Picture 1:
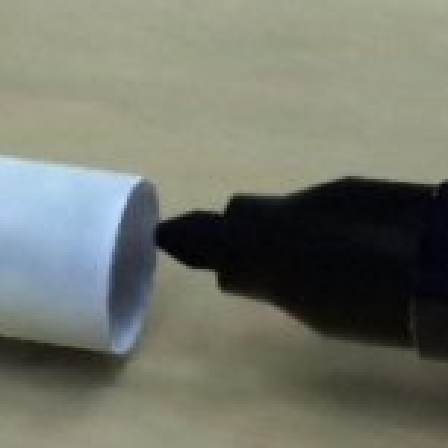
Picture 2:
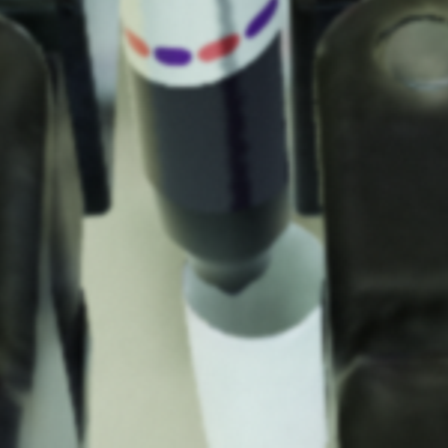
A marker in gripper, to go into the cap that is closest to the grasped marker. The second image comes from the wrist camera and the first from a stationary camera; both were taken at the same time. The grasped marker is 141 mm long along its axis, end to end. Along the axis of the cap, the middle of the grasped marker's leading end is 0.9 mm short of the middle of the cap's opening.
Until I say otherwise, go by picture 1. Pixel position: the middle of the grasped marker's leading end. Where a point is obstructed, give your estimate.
(153, 233)

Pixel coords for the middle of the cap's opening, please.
(133, 265)

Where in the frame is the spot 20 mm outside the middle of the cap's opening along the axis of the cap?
(376, 302)

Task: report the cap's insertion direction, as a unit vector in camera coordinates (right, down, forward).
[-0.97, -0.15, 0.22]

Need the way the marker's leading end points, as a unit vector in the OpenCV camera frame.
[-0.96, -0.13, 0.23]

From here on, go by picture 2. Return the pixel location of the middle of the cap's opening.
(256, 276)

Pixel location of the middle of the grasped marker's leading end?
(233, 289)

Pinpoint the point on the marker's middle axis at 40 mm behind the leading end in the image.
(212, 22)

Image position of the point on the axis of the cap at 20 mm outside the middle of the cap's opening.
(245, 149)

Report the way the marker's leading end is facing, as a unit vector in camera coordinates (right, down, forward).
[-0.01, 0.68, 0.73]

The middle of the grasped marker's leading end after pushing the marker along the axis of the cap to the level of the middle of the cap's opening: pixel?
(233, 295)

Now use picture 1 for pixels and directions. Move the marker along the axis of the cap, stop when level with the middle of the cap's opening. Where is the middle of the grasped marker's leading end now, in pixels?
(142, 231)

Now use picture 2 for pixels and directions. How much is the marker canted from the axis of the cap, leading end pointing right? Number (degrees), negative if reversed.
-1

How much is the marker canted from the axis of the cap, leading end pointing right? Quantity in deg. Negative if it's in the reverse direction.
-1

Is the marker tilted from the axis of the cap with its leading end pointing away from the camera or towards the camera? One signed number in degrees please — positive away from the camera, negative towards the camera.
+1

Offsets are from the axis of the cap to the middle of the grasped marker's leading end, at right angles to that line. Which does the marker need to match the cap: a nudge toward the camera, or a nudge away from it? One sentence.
It needs a nudge away from the camera.

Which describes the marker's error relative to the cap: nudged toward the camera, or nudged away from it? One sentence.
It's nudged toward the camera.

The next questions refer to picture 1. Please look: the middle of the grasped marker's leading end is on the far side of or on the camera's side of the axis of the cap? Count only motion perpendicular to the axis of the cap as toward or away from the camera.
Far side

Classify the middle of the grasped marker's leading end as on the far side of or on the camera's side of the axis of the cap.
Far side

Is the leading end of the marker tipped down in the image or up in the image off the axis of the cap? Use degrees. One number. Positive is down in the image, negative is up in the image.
+1

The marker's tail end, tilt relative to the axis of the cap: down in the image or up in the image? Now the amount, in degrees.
Up, 1°
